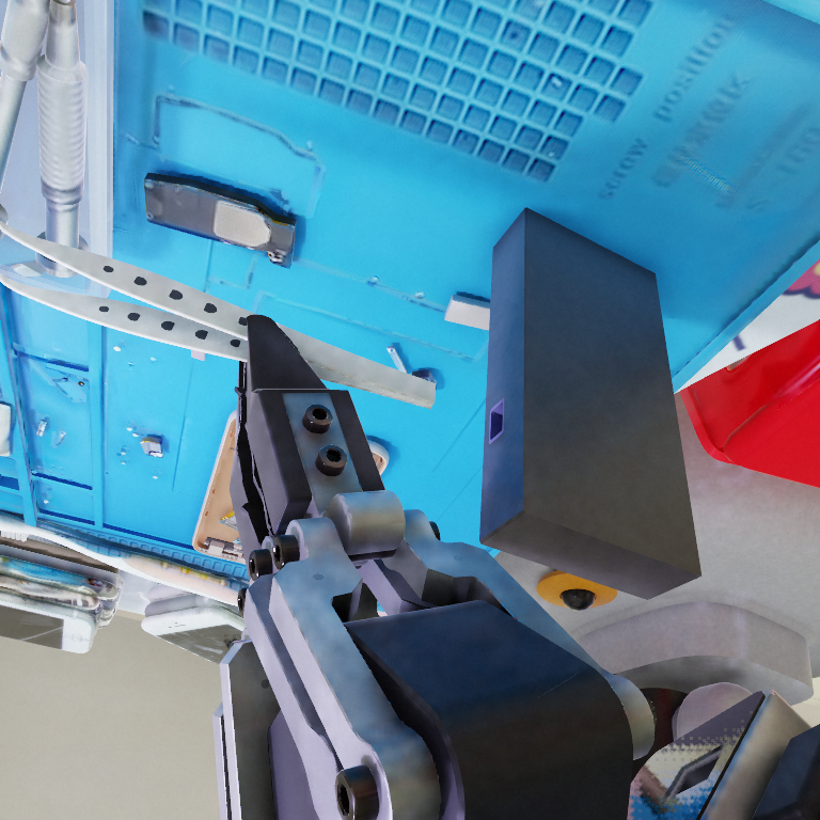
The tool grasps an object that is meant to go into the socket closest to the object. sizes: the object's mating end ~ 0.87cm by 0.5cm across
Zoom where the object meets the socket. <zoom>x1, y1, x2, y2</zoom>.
<zoom>320, 270, 570, 520</zoom>
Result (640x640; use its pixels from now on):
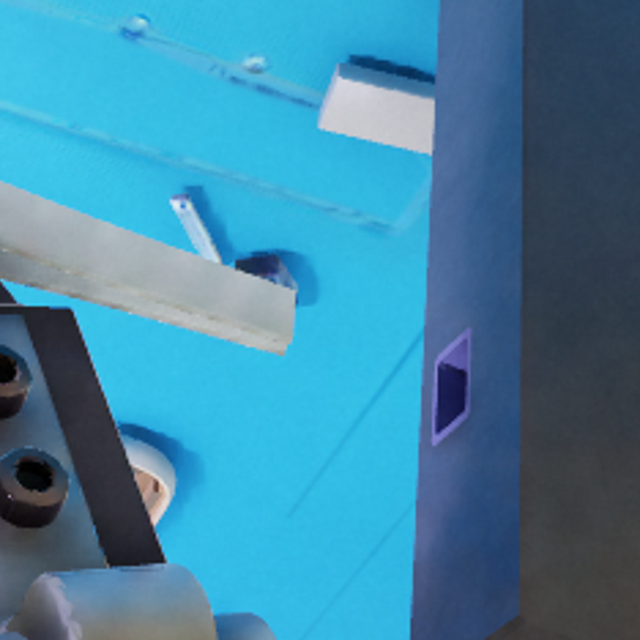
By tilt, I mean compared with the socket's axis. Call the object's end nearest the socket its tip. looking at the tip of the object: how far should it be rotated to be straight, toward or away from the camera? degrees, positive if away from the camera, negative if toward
+7°
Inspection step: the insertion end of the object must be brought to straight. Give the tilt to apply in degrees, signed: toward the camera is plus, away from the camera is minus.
-7°
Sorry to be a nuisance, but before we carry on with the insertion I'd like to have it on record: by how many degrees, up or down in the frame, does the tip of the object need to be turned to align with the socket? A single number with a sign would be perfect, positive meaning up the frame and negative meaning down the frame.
-4°
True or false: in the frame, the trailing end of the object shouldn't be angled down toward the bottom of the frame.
True
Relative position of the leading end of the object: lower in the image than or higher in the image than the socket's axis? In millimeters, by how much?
lower, 0.2 mm
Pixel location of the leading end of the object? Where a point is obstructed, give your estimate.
(289, 323)
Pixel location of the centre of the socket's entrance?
(451, 386)
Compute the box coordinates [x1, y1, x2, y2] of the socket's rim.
[435, 335, 468, 437]
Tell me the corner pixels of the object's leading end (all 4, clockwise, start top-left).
(296, 287), (293, 338), (282, 359), (285, 308)
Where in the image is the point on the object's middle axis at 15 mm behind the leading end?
(145, 276)
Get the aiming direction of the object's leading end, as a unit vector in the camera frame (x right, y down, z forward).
[0.94, 0.30, 0.19]
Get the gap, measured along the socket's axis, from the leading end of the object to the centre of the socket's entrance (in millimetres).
18.8 mm
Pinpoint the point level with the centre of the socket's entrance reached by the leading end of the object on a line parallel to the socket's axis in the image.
(451, 387)
